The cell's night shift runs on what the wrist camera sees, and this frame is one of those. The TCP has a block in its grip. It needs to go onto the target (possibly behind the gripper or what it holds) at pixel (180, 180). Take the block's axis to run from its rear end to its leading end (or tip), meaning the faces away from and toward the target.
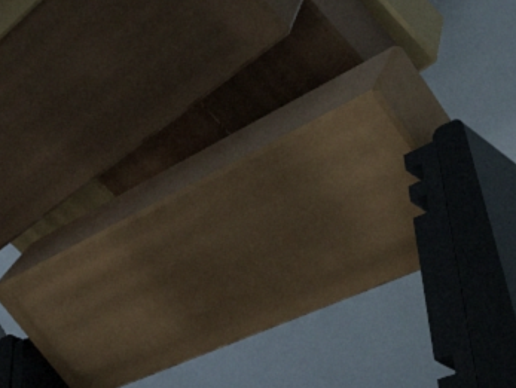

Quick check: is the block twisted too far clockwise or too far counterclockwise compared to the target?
clockwise
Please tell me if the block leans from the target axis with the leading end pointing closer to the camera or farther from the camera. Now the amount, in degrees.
1.1° farther
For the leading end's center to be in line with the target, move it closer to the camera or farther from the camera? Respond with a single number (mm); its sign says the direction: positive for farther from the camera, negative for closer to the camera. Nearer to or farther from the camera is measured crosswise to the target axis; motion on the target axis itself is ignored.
3
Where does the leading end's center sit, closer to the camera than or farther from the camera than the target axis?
closer
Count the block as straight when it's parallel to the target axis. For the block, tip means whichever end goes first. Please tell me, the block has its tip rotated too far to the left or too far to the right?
Too far to the right.
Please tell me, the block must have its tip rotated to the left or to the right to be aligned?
To the left.
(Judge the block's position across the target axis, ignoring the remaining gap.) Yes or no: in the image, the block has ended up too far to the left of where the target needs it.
No
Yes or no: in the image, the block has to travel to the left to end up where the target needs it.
Yes
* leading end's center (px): [236, 218]
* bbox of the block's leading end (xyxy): [30, 41, 499, 350]
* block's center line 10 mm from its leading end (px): [212, 259]
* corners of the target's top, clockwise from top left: [76, 163], [180, 84], [289, 197], [179, 264]
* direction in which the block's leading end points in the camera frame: [0.39, -0.50, 0.77]
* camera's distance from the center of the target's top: 15.7 cm
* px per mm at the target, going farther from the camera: 5.5
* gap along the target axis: 7 mm
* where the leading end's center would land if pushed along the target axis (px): [248, 188]
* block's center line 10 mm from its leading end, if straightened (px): [219, 263]
